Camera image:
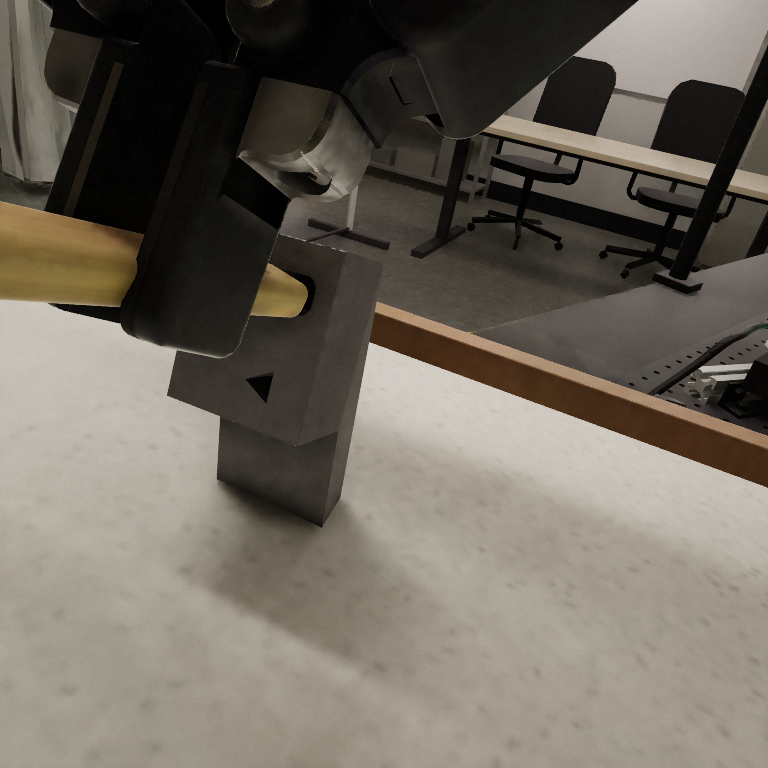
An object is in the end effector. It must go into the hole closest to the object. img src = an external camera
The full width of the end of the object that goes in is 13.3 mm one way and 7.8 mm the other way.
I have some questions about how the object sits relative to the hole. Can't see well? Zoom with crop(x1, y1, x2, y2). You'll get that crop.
crop(220, 210, 360, 350)
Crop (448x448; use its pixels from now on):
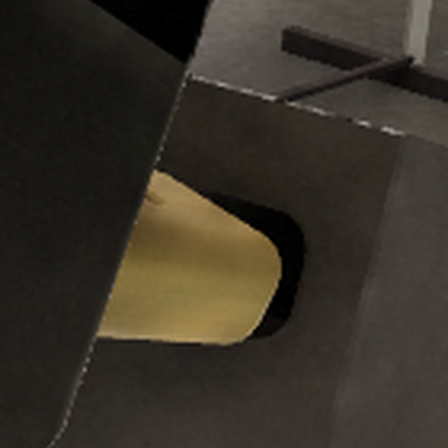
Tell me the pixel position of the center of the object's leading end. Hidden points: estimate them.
x=206, y=259
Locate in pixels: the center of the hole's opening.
x=207, y=257
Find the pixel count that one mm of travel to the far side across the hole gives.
12.8
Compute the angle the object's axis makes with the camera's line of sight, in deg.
28°
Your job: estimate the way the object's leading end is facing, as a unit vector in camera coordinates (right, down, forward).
[0.32, -0.07, 0.94]
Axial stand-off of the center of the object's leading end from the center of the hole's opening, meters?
0.0047 m
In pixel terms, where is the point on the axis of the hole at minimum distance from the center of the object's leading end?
x=174, y=252
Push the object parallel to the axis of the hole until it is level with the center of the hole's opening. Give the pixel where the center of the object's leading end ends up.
x=238, y=264
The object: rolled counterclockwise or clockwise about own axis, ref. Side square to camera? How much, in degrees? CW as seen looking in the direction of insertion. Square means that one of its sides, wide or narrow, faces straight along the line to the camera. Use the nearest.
clockwise, 22°
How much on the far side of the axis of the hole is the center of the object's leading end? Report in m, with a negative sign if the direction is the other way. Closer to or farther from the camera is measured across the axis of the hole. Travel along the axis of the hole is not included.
-0.0025
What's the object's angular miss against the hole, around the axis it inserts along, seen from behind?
14 degrees clockwise
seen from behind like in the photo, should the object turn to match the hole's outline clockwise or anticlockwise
anticlockwise
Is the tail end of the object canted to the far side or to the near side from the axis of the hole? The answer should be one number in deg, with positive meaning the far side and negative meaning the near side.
0
